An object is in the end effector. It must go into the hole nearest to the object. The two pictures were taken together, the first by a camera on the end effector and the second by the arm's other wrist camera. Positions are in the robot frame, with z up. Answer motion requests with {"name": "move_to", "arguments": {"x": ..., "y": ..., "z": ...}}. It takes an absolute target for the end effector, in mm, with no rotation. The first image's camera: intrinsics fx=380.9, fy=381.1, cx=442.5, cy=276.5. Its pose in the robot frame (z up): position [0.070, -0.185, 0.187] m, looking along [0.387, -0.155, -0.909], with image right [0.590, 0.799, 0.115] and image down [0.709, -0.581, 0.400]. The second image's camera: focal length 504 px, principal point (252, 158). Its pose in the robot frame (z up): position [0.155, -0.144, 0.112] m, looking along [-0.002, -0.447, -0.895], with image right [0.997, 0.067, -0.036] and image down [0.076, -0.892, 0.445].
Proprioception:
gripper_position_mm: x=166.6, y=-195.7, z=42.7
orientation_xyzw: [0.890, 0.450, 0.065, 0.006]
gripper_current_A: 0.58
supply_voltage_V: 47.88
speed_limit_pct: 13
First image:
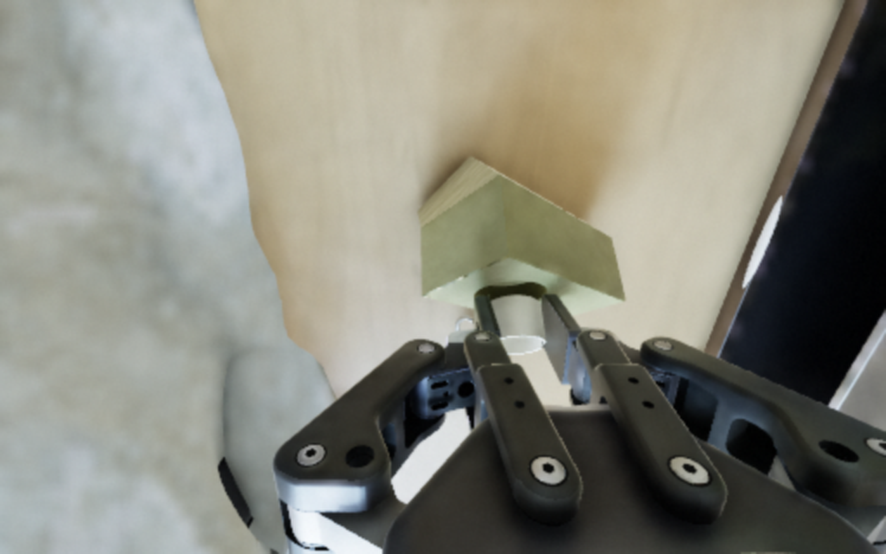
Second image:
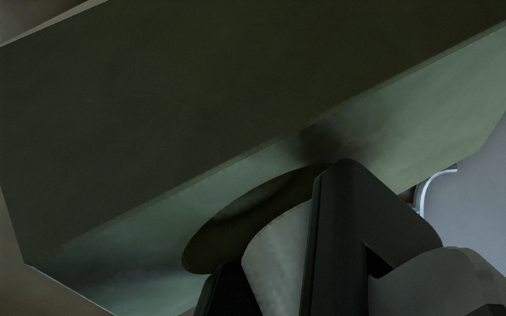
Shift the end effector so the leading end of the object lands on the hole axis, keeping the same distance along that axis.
{"name": "move_to", "arguments": {"x": 161.2, "y": -194.4, "z": 47.4}}
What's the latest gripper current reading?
0.58 A
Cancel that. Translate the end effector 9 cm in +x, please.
{"name": "move_to", "arguments": {"x": 256.6, "y": -195.7, "z": 42.7}}
